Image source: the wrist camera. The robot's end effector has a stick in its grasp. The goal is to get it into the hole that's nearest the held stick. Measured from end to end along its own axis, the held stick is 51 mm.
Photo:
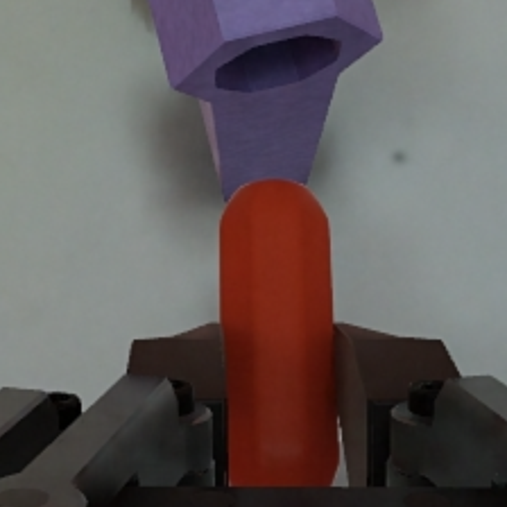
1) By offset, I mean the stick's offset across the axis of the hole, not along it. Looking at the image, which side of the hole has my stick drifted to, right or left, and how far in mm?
Left, 6.2 mm
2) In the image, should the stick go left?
No
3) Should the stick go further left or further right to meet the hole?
right
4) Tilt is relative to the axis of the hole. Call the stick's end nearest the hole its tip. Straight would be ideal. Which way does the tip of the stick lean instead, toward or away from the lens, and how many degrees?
Away from the lens, 8°
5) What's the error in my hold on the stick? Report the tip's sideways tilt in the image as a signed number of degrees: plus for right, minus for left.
12°
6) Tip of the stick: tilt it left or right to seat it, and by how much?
Left by 12°
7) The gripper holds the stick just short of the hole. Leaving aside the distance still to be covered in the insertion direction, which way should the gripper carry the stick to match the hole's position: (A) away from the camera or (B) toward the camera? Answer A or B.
B
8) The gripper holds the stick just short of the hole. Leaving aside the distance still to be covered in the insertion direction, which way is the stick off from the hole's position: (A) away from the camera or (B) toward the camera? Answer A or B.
A
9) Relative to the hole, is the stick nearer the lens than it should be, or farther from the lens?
Farther
